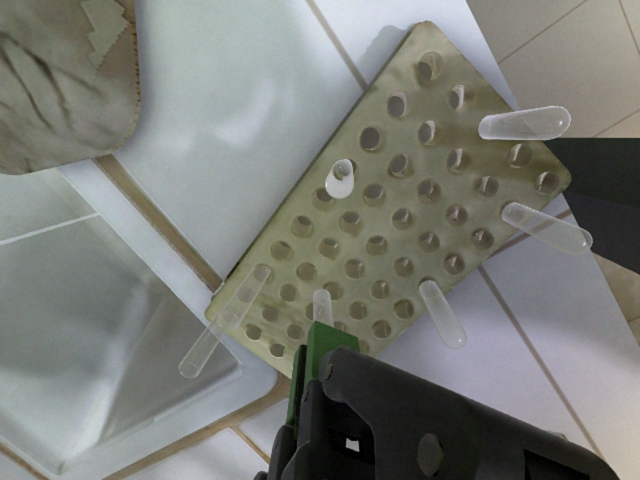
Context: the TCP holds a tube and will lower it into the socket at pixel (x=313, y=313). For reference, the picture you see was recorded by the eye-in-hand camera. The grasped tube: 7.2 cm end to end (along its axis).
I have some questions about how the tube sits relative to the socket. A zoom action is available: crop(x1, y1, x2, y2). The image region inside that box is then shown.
crop(260, 250, 360, 350)
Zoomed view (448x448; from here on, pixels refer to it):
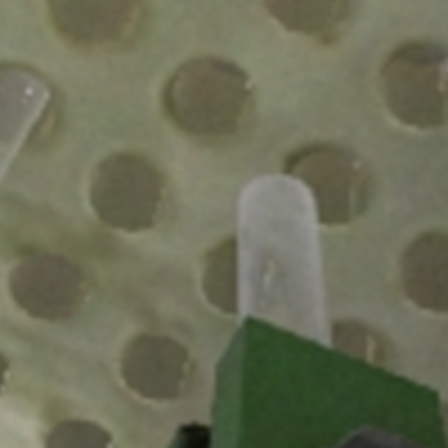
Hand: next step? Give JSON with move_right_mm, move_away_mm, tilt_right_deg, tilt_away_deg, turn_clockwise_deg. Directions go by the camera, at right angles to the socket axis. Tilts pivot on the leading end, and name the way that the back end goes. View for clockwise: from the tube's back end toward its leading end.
{"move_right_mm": -3.0, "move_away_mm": 14.7, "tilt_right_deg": -7, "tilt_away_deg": 1, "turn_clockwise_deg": 0}
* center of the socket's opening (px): (241, 282)
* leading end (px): (276, 206)
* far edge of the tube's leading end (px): (269, 240)
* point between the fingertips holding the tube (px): (291, 437)
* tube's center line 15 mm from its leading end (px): (279, 265)
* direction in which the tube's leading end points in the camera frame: [-0.03, -0.35, 0.94]
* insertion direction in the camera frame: [0.09, -0.34, 0.94]
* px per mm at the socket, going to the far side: 5.7
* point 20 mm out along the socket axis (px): (224, 367)
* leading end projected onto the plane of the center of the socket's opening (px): (276, 201)
